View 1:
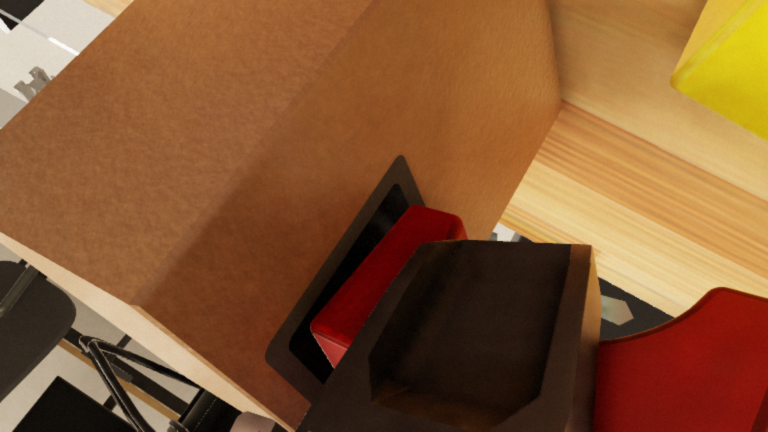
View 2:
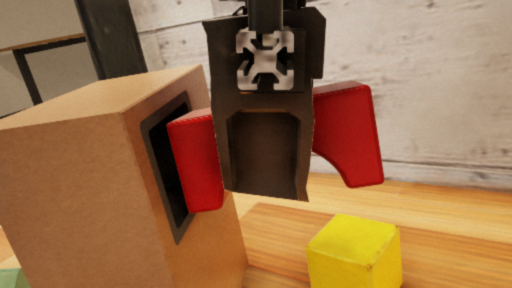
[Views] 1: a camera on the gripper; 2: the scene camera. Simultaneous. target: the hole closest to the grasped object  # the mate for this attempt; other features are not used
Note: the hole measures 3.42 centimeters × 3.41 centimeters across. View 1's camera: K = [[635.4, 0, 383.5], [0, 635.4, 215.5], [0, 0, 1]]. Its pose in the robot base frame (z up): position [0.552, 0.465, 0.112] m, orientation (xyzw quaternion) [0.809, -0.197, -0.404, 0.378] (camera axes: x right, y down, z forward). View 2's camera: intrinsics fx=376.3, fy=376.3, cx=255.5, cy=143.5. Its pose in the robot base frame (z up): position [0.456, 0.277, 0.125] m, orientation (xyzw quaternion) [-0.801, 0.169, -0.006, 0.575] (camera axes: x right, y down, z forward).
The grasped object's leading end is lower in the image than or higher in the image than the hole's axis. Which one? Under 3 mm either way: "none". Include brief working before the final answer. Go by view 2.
Leading end at (189, 158), hole at (182, 161)
Gap along the axis ≈ 2.7 mm
Pushed straight in, it lands at (182, 159)
Its miss has a component of 1.5 px up in the image
Scale that way ≈ 2.89 px/mm
Offset = 1.5 / 2.89 = 0.5 mm
=> none
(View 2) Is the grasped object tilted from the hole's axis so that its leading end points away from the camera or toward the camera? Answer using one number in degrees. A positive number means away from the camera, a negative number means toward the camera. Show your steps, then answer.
If it were straight, the grasped object would be seen about 68° from end-on
It's seen about 72° from end-on
Its rear end leans 72 - 68 = 4° away from the camera, so its leading end points toward the camera
=> -4
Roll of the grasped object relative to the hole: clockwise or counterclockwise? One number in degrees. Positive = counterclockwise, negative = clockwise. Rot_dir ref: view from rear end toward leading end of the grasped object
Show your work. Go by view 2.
Across its leading end, its midline runs from (178, 116) to (199, 199)
Matched to the hole, that would run from (176, 118) to (200, 196)
So it's rolled about 9° clockwise
=> -9
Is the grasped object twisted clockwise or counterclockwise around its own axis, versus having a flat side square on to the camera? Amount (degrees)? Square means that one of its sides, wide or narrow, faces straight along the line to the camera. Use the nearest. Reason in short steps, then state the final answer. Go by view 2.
Across its leading end, its midline runs from (178, 116) to (199, 199)
Square to the camera, that would run from (181, 116) to (197, 201)
So it's rolled about 11° counterclockwise
=> Counterclockwise, 11 degrees
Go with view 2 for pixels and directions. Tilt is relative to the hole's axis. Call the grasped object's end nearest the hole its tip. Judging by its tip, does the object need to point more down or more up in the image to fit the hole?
up
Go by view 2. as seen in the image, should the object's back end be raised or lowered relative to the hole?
it should be lowered.
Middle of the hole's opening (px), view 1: (377, 306)
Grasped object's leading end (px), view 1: (387, 313)
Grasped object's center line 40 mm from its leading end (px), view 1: (600, 404)
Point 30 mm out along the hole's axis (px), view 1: (528, 370)
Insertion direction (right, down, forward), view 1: [-0.81, -0.26, 0.53]
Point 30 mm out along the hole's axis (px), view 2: (266, 151)
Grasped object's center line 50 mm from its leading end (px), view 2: (334, 131)
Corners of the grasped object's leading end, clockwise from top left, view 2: (164, 123), (190, 111), (208, 185), (188, 215)
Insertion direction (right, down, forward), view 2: [-0.97, 0.12, 0.21]
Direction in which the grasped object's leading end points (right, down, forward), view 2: [-0.97, 0.18, 0.13]
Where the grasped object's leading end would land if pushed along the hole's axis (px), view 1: (375, 308)
